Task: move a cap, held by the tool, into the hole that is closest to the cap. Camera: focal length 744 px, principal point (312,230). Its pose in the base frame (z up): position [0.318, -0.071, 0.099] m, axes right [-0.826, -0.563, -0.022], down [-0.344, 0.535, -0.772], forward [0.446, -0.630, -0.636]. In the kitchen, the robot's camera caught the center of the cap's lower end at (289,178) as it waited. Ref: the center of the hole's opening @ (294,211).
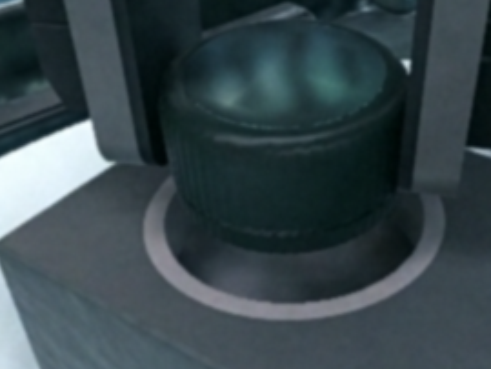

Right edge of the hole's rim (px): (423,205)
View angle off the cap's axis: 51°
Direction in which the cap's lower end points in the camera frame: [0.01, 0.74, 0.68]
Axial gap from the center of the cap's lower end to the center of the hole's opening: 5.4 mm
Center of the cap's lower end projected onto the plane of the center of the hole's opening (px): (291,211)
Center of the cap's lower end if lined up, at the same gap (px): (292,178)

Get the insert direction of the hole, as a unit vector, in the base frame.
[0.00, 0.00, -1.00]

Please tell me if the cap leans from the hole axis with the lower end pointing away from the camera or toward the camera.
Away

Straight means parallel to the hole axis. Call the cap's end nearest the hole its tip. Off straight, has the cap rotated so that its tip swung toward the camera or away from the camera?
Away from the camera

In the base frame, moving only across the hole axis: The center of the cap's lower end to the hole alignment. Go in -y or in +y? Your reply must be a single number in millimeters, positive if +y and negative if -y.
-0.2

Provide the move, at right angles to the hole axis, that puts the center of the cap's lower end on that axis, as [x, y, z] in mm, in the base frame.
[-0.4, -0.2, 0.0]

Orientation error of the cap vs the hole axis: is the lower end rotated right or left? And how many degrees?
0°
